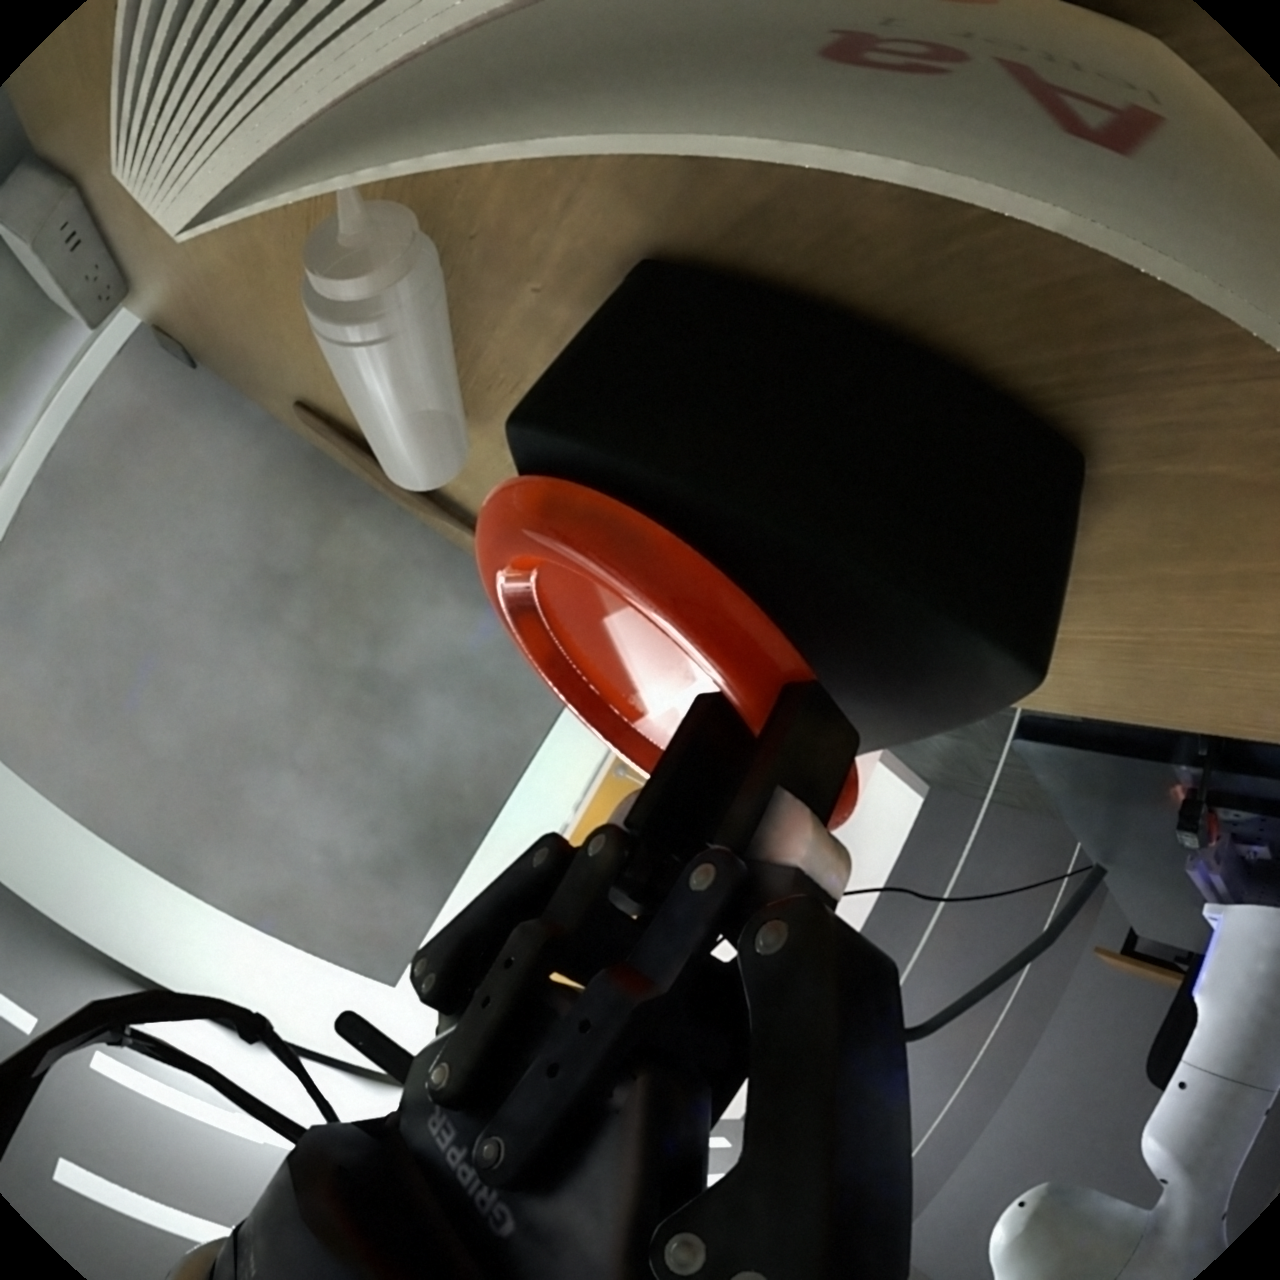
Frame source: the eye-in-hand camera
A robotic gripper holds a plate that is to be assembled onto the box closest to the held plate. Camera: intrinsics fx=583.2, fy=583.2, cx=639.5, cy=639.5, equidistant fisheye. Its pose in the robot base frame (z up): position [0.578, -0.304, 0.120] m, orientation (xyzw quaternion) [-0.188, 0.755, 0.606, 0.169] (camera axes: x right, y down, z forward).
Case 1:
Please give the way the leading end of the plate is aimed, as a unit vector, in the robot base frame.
[-0.23, 0.19, -0.95]

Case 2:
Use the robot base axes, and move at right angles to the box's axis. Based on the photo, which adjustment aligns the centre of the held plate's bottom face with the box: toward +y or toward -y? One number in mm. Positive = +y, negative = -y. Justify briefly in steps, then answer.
Move to the right ≈ 18.1 mm, along [-1.00, -0.07, 0.00]
Move further from the camera ≈ 2.4 mm, along [-0.07, 1.00, 0.00]
y: 18.1 × -0.07 + 2.4 × 1.0 = 1.1 mm
Final answer: +1.1

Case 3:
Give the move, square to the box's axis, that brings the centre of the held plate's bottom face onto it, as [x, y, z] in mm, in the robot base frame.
[-18.2, 1.2, 0.0]

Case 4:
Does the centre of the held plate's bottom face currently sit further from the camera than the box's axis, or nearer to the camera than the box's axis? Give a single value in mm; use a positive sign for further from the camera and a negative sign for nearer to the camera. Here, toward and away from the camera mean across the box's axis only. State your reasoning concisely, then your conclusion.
Leading end at (650, 676), box at (732, 644)
Gap along the axis ≈ 22.4 mm
Pushed straight on, it lands at (683, 616)
Its miss has a component of 2.1 px nearer to the camera
Scale that way ≈ 0.87 px/mm
Offset = 2.1 / 0.87 = 2.4 mm
Final answer: -2.4

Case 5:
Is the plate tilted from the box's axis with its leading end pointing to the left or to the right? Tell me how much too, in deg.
Right, 12°

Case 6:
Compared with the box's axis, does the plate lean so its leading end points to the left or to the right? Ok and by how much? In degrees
Right, 12°

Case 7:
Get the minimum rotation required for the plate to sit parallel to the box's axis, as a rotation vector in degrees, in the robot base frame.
[-11, -13, 0]

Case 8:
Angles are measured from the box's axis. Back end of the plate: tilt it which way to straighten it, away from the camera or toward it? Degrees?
Away from the camera, 12°

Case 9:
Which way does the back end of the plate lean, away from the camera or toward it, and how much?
Toward the camera, 12 degrees.

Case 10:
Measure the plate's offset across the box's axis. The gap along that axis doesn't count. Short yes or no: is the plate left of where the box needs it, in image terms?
Yes

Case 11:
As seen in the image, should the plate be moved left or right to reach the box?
Right
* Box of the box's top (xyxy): [469, 396, 1081, 762]
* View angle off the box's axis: 74°
